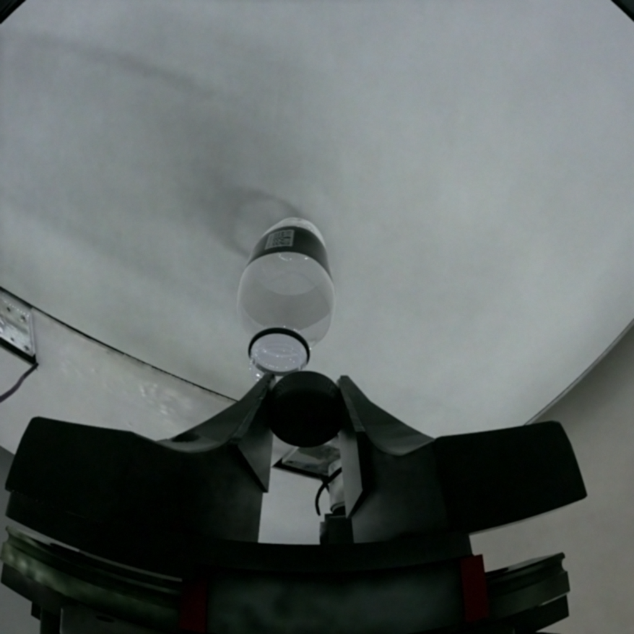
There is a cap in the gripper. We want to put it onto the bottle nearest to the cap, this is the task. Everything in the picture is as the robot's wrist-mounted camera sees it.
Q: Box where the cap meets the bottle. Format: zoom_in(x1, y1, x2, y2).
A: zoom_in(210, 320, 390, 500)
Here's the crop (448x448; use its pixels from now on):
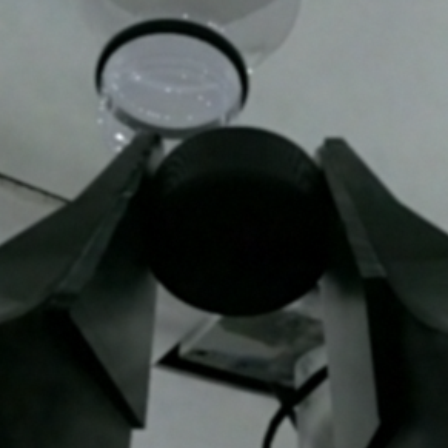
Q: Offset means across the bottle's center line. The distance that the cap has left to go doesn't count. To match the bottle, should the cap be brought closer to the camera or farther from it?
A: Farther
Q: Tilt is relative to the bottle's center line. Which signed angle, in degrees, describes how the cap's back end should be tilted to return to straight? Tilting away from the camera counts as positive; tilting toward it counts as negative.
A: +15°
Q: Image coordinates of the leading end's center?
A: (238, 200)
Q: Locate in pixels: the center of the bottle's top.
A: (165, 136)
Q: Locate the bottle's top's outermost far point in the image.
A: (164, 180)
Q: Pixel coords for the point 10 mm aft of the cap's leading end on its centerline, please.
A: (237, 237)
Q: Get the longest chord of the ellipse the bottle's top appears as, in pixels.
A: 133 px
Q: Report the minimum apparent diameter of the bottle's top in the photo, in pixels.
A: 91 px
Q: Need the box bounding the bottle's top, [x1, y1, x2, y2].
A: [100, 87, 232, 180]
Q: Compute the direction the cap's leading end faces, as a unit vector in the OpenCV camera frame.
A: [-0.01, -0.36, 0.93]
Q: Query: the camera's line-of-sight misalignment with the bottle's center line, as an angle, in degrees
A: 46°
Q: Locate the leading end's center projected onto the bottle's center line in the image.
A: (158, 205)
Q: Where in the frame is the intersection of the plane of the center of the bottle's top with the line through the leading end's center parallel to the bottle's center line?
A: (240, 131)
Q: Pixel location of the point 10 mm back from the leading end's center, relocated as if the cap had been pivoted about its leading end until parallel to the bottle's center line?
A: (237, 248)
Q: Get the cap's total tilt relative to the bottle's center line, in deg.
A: 15°
